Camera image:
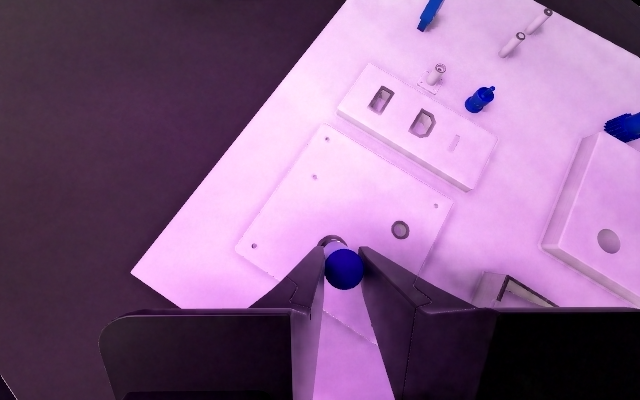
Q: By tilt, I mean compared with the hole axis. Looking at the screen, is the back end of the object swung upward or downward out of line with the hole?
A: downward
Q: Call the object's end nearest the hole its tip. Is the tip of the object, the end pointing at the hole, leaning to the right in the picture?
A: Yes
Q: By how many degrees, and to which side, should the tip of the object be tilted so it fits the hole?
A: 3.3° to the left
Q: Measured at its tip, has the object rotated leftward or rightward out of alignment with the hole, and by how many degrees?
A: Rightward, 3.3°
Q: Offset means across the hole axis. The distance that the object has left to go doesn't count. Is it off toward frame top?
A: No
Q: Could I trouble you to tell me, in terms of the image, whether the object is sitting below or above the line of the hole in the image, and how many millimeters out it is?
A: Below, 1.6 mm
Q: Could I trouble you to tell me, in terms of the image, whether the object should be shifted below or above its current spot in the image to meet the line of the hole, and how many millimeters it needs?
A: Above, 1.6 mm
